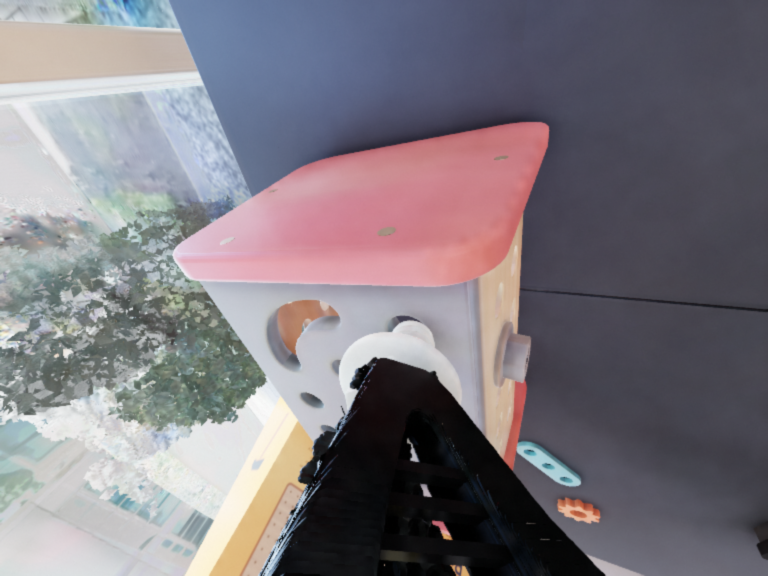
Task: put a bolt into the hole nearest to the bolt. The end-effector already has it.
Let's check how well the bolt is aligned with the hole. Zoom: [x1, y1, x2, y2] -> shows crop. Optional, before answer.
[370, 290, 480, 400]
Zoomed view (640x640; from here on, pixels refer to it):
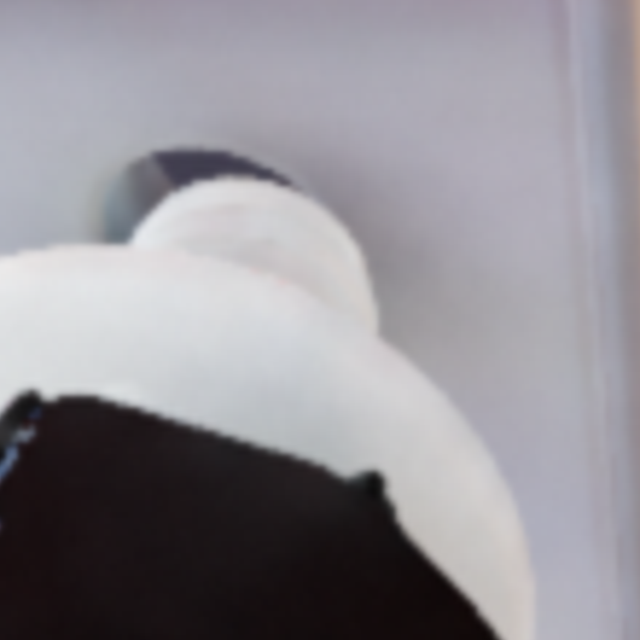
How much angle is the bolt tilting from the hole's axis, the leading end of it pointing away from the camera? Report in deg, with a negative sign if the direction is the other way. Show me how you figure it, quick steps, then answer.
Leading end at (256, 265)
10 mm back along its center line: (220, 367)
If it were straight, that would be at (206, 395)
The difference has a component of 26.5 px towards the camera
At about 10.98 px/mm, that's 26.5 / 10.98 = 2.4 mm
Its tail end leans asin(2.4 / 10) = 14° that way, so its leading end points away from the camera
=> +14
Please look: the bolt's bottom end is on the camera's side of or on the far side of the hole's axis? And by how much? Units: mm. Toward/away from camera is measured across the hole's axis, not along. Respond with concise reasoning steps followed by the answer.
Leading end at (256, 265), hole at (219, 245)
Gap along the axis ≈ 3.0 mm
Pushed straight in, it lands at (270, 230)
Its miss has a component of 33.5 px towards the camera
Scale that way ≈ 10.72 px/mm
Offset = 33.5 / 10.72 = 3.1 mm
=> camera's side, 3.1 mm
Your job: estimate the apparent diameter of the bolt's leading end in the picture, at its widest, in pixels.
231 px
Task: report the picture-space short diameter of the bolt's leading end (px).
186 px
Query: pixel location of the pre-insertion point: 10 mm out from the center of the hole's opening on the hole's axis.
(169, 367)
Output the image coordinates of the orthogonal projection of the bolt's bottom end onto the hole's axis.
(205, 280)
